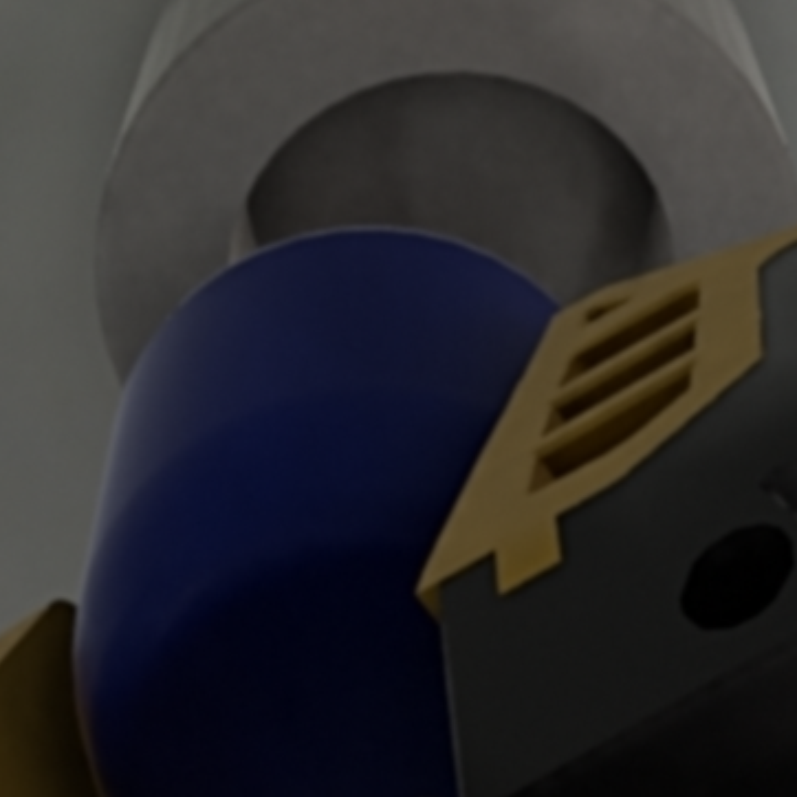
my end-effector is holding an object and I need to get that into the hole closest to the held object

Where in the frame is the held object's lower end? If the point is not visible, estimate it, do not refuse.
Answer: [367, 442]

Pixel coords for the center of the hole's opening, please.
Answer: [452, 277]

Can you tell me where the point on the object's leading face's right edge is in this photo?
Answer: [612, 439]

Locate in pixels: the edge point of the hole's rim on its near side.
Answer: [456, 70]

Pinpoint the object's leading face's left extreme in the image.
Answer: [119, 444]

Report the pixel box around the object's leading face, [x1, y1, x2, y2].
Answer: [121, 220, 612, 651]

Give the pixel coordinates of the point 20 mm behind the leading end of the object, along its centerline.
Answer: [367, 590]

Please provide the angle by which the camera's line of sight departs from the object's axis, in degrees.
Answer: 33.4

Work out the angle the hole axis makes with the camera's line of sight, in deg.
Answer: 29.6

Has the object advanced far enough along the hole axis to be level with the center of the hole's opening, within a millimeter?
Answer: No

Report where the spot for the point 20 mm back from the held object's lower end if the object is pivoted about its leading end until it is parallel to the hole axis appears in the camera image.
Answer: [360, 591]

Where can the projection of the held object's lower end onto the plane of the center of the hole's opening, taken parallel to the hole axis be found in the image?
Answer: [375, 289]

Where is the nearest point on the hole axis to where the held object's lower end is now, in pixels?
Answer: [455, 428]

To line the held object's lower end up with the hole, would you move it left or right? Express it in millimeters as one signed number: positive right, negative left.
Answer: 7.7

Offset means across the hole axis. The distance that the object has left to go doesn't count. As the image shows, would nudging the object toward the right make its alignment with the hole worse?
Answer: No

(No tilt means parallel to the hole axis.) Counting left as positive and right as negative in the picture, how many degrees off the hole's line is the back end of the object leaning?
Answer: -1.6°

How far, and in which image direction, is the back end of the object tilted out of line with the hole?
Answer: 1.6° to the right

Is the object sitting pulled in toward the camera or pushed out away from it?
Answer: Pushed out away from the camera, 1.4 mm.

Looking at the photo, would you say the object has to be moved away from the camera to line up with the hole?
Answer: No

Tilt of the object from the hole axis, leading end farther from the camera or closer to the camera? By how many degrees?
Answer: 0.3° farther

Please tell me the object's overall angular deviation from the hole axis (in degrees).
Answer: 1.6
